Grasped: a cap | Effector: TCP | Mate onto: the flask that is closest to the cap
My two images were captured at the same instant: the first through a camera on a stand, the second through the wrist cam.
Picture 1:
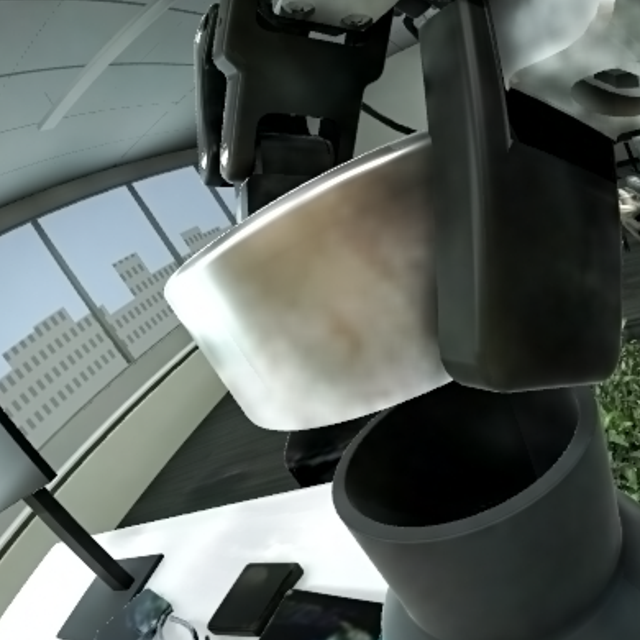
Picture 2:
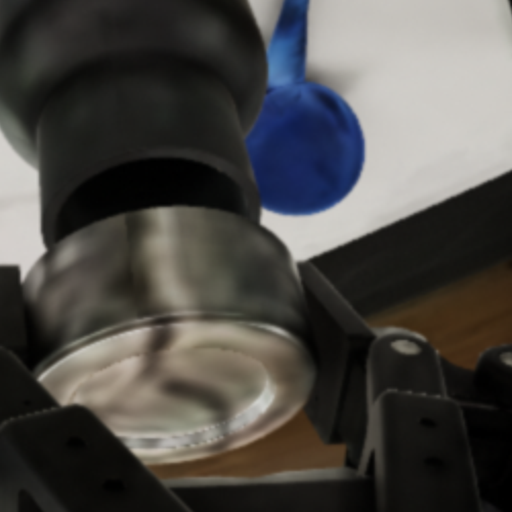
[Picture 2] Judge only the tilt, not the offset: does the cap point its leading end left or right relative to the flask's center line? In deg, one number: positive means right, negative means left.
0

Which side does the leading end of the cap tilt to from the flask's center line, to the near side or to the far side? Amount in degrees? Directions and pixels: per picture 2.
Far side, 1°

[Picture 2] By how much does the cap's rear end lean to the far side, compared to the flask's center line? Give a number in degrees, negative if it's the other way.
-1

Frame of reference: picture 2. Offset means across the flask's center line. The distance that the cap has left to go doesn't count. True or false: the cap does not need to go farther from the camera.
False

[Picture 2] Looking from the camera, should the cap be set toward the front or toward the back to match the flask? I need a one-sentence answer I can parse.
It should be set toward the back.

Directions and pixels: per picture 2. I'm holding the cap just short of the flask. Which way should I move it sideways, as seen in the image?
Right.

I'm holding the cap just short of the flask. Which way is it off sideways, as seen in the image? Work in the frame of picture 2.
Left.
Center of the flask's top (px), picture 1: [455, 432]
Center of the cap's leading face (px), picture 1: [406, 320]
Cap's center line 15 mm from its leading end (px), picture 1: [361, 233]
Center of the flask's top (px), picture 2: [152, 227]
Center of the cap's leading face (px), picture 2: [158, 300]
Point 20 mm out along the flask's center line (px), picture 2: [164, 304]
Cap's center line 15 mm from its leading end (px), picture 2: [167, 364]
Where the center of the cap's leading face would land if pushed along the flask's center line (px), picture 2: [147, 221]
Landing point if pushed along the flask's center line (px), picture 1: [457, 423]

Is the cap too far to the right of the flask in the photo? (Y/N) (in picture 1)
Y

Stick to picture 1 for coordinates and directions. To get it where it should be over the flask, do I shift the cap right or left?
left
